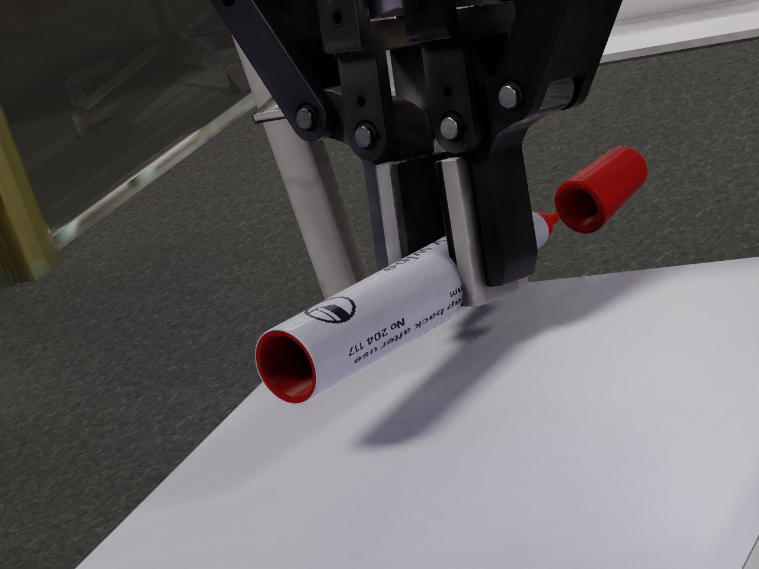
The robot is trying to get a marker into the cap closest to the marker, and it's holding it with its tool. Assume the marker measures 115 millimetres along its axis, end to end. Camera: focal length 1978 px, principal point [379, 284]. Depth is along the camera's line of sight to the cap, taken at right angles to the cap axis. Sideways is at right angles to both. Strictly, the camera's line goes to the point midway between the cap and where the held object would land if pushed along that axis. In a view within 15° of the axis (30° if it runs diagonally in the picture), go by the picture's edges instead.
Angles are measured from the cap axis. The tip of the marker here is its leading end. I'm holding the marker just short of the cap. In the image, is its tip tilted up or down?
Down

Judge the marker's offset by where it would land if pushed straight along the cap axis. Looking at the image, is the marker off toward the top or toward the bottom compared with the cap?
It's off toward the top of the image.

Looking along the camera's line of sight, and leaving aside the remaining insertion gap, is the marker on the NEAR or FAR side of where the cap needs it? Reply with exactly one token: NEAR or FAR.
NEAR

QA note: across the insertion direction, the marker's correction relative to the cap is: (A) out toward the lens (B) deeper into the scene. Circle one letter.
B
